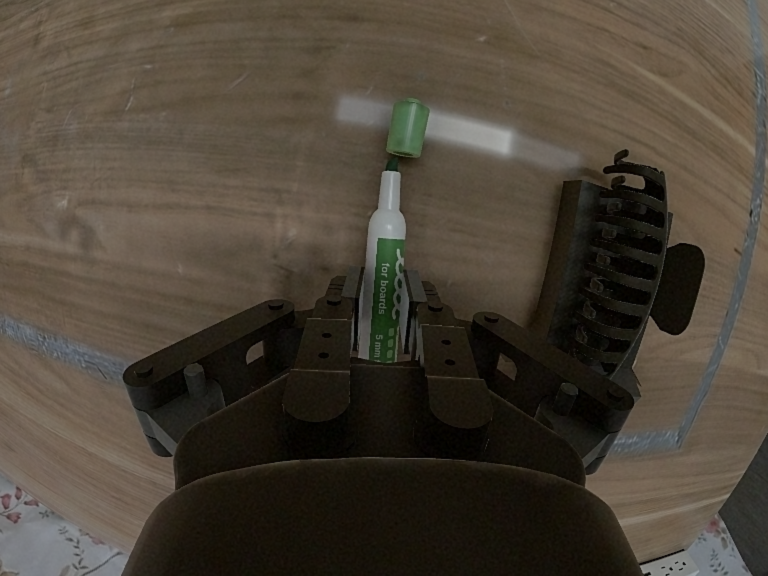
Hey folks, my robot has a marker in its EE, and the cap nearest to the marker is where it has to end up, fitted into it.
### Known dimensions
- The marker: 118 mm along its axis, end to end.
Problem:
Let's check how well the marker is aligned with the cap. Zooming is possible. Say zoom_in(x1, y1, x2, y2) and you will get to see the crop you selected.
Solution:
zoom_in(340, 130, 450, 240)
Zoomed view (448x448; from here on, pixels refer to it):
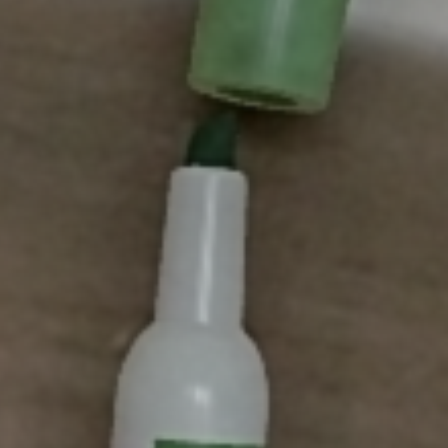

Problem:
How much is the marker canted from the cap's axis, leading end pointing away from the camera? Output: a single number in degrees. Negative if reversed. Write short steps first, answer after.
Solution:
If it were straight, the marker would be seen about 83° from end-on
It's seen about 79° from end-on
Its tail end leans 83 - 79 = 4° towards the camera, so its leading end points away from the camera
Answer: 4

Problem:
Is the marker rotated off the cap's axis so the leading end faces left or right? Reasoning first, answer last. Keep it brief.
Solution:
Leading end at x=221, y=112
30 mm back along its center line: x=200, y=391
If it were straight, that would be at x=170, y=387
The difference has a component of 30.0 px right
At about 9.45 px/mm, that's 30.0 / 9.45 = 3.2 mm
Its tail end leans asin(3.2 / 30) = 6° that way, so its leading end points left
Answer: Left

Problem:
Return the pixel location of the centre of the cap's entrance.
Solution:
x=256, y=96

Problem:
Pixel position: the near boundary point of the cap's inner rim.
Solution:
x=258, y=90

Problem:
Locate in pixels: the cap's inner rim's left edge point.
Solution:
x=214, y=89

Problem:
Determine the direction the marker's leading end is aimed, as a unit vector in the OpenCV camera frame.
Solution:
[0.07, -0.98, -0.17]

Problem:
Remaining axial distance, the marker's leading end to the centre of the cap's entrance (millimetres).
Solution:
3.7 mm

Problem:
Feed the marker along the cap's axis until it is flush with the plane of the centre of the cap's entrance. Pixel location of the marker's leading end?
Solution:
x=227, y=78
